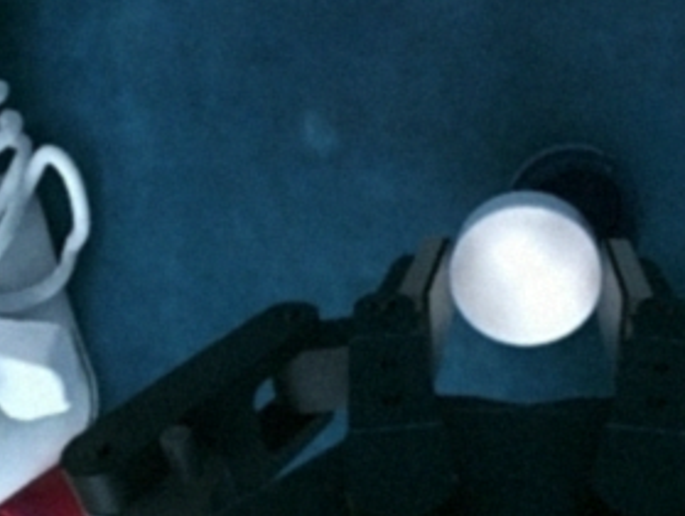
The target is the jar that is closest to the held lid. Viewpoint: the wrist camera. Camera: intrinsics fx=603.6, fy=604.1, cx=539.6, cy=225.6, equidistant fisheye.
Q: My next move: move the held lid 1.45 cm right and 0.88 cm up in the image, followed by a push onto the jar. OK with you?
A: Not yet. Swing the held lid's back end 7° up in the image, pivoting on its leading end. Then make that move, and slide it straight on.
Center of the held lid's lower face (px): (526, 261)
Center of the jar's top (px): (578, 226)
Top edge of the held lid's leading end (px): (525, 190)
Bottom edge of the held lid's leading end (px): (526, 325)
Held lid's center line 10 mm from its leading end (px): (526, 275)
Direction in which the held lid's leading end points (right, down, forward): [-0.01, -0.33, 0.94]
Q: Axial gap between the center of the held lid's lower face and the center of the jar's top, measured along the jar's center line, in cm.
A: Hard to tell from nearly end-on: probably 0.00 to 1.70 cm. A look from the side would help.
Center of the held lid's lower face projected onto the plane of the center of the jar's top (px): (526, 257)
